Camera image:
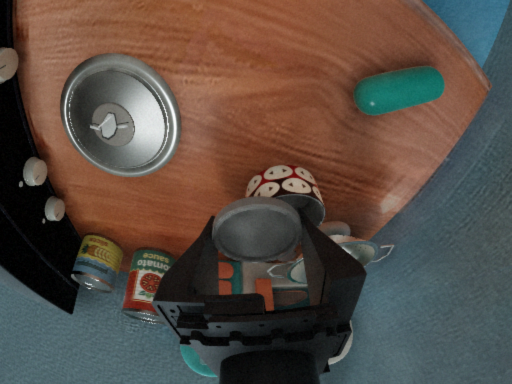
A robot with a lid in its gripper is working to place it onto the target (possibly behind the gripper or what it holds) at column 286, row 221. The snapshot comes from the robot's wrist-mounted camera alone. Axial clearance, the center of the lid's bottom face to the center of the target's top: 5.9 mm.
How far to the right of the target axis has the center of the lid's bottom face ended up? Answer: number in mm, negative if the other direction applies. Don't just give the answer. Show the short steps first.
Leading end at (257, 229), target at (286, 221)
Gap along the axis ≈ 5.9 mm
Pushed straight on, it lands at (256, 223)
Its miss has a component of 30.4 px left
Scale that way ≈ 1.29 px/mm
Offset = 30.4 / 1.29 = 23.6 mm
Answer: -23.6
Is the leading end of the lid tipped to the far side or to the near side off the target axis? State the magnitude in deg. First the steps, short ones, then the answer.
If it were straight, the lid would be seen about 56° from end-on
It's seen about 49° from end-on
Its rear end leans 56 - 49 = 7° to the near side, so its leading end points to the far side
Answer: Far side, 7°
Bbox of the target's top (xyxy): [246, 193, 325, 242]
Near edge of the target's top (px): (285, 193)
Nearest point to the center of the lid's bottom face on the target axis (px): (288, 227)
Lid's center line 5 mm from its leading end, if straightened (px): (257, 235)
